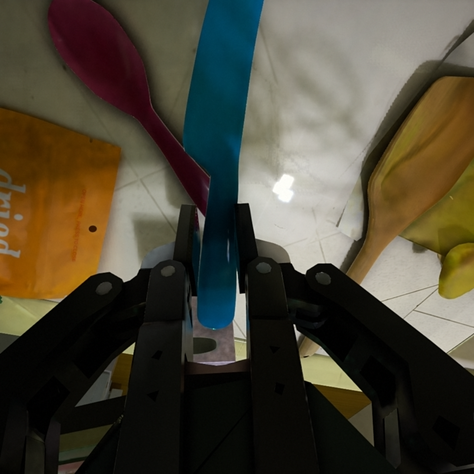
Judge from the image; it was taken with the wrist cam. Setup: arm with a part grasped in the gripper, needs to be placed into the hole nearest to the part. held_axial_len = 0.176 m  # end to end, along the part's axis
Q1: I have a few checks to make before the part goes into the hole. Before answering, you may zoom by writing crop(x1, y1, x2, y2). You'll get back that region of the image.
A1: crop(110, 210, 290, 390)
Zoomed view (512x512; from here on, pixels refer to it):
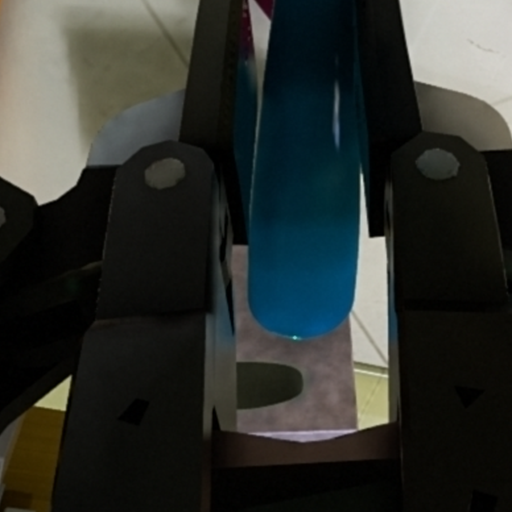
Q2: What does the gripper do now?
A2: Swing the part's tail end 4° towards the camera, pivoting on its leading end. Shift the part 1.3 cm left and 0.4 cm towards the camera. Then slide it straight in.
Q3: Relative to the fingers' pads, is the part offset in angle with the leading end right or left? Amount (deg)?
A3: 4° left
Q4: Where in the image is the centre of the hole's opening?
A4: (242, 384)
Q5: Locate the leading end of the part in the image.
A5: (300, 332)
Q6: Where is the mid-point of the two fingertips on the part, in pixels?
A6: (304, 28)
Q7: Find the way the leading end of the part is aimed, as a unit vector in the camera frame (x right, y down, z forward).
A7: [-0.08, 0.85, 0.52]
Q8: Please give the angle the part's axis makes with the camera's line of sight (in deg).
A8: 40
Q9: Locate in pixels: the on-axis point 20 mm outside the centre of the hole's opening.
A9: (240, 328)
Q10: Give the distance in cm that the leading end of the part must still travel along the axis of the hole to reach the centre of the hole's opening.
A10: 1.3 cm
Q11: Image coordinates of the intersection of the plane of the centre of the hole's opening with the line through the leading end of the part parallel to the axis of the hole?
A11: (298, 367)
